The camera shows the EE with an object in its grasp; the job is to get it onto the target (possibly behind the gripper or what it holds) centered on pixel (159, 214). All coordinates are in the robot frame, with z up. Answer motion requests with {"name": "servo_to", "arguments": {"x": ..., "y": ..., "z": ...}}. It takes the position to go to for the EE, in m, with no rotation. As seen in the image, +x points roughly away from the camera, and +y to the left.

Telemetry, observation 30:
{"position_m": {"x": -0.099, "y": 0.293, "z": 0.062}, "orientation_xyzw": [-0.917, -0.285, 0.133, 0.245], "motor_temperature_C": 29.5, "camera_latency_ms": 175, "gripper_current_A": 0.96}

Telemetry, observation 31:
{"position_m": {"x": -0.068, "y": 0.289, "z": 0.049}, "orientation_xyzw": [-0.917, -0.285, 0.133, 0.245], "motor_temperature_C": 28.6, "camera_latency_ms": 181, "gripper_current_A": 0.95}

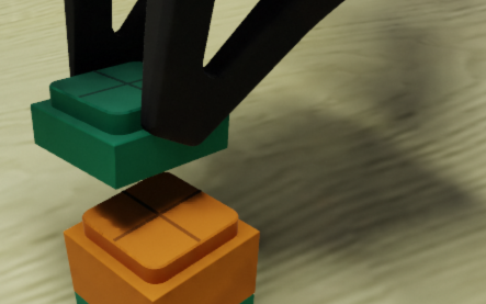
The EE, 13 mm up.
{"name": "servo_to", "arguments": {"x": -0.068, "y": 0.289, "z": 0.062}}
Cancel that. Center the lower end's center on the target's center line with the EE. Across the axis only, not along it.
{"name": "servo_to", "arguments": {"x": -0.082, "y": 0.282, "z": 0.049}}
